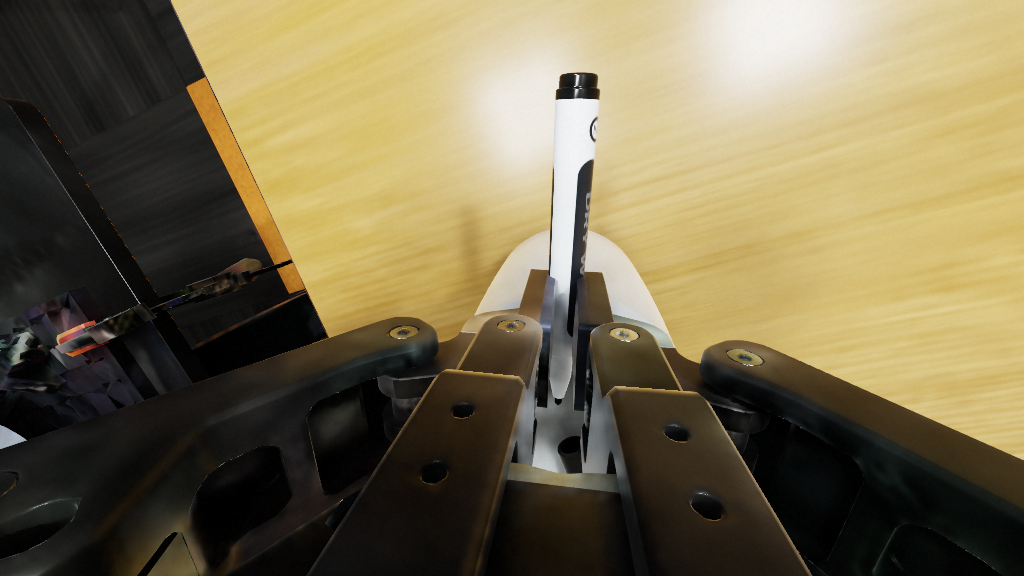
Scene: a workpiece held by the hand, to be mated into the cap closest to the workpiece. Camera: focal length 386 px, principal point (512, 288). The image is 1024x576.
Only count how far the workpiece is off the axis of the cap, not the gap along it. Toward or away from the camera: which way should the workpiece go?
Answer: Toward the camera

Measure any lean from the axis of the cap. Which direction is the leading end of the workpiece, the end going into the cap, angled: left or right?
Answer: left

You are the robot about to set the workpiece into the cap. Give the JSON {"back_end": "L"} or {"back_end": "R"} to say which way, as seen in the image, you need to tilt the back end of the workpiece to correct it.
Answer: {"back_end": "L"}

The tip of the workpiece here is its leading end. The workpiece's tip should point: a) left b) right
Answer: b

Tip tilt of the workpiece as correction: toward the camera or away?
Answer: As correction, the tip should be tilted 11° toward the camera.

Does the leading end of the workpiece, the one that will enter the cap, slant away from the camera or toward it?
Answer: away
